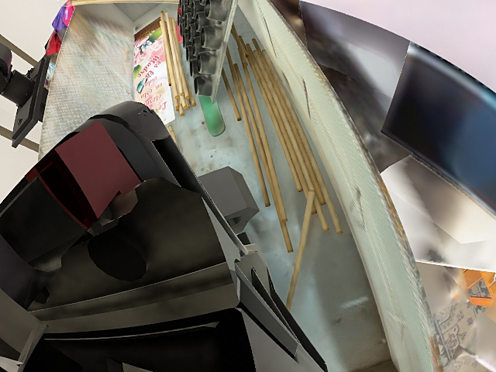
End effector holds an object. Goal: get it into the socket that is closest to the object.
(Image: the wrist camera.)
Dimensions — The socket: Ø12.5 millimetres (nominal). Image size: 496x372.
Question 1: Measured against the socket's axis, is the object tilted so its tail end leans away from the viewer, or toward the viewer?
Away

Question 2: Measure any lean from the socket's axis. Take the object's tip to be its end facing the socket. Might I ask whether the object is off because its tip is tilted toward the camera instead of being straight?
Yes

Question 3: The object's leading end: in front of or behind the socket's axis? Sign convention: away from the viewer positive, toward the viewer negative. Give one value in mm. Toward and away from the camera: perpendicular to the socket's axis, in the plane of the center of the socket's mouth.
8.9

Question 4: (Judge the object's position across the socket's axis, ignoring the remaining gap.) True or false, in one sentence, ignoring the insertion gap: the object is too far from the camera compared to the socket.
True, it is too far from the camera.

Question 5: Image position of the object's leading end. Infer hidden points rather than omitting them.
(237, 235)

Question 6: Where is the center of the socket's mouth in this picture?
(230, 222)

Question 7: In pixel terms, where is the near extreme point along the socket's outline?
(229, 219)

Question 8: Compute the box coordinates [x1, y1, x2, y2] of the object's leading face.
[228, 231, 245, 239]

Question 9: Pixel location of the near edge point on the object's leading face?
(236, 235)

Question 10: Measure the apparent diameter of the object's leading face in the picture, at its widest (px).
19

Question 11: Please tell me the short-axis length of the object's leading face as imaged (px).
2

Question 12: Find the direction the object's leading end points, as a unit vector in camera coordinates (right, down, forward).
[-0.42, -0.88, 0.23]

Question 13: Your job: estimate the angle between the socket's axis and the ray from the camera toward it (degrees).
75

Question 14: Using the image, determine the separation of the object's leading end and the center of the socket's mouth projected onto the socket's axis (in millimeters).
5.6

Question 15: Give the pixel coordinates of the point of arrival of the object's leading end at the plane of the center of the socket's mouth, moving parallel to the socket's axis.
(232, 226)

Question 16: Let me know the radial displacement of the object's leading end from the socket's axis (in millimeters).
8.9
